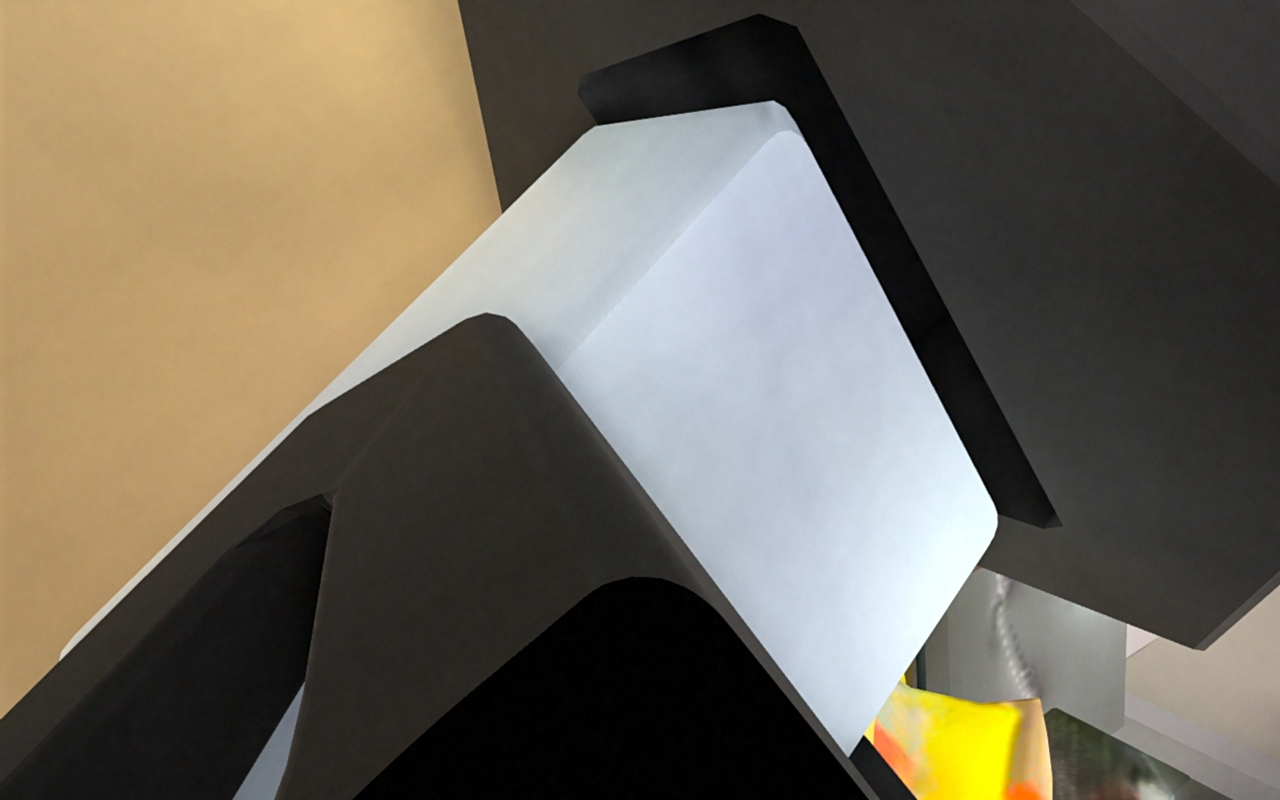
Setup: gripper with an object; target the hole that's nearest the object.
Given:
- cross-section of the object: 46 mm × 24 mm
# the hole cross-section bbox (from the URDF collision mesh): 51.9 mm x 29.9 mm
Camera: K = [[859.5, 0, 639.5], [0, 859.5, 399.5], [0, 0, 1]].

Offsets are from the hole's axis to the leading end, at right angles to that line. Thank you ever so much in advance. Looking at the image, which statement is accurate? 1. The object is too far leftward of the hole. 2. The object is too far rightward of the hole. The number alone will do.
2
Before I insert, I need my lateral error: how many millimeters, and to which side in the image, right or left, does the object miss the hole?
1 mm, right
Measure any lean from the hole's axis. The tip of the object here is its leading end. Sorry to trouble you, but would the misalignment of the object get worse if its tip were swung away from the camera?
Yes
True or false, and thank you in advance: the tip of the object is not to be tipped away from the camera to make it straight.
True
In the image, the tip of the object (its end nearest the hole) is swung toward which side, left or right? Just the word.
left
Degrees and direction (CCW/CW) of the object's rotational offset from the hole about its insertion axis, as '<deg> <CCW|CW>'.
4.0 CW
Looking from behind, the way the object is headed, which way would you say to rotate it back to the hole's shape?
Counterclockwise.
